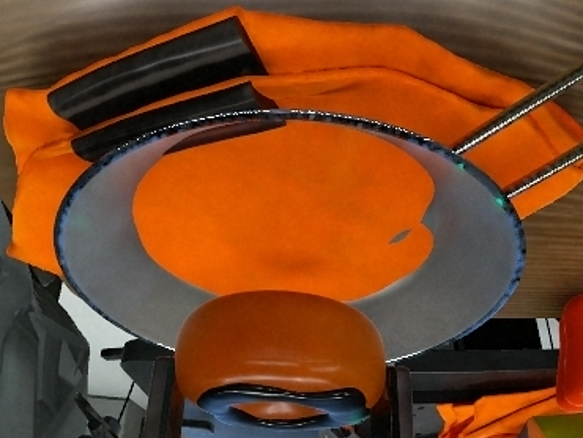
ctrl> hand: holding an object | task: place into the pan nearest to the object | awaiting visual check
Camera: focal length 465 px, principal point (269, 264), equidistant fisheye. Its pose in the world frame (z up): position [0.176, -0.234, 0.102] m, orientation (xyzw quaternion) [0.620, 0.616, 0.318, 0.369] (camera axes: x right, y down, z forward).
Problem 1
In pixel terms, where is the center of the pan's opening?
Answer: (288, 296)
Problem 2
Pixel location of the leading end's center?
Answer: (282, 329)
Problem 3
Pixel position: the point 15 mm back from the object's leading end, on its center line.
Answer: (280, 377)
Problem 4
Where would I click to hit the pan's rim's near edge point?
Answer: (297, 121)
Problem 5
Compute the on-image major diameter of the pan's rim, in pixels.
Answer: 452
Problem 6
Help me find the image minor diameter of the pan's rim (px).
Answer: 247
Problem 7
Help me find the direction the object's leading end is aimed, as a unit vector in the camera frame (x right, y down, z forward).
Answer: [0.05, -0.86, 0.51]
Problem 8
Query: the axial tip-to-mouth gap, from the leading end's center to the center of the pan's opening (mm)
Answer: 7
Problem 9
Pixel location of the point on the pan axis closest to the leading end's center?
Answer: (287, 319)
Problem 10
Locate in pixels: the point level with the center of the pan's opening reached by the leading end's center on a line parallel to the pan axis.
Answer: (283, 306)
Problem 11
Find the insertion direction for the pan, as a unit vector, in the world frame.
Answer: [0.00, 0.00, -1.00]
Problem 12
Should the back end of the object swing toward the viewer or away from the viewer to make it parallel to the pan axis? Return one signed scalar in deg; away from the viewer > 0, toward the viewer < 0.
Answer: -1
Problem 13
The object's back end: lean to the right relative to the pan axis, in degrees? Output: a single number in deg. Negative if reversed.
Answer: 0
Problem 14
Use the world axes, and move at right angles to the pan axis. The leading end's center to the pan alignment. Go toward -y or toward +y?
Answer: +y
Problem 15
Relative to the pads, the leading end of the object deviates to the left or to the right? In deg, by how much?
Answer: 0°
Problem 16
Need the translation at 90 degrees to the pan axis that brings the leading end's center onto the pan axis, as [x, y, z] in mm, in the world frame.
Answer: [-6.7, 1.5, 0.0]
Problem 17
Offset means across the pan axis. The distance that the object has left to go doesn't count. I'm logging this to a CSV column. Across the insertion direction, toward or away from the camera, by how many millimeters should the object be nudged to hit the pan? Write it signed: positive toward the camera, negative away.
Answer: 7
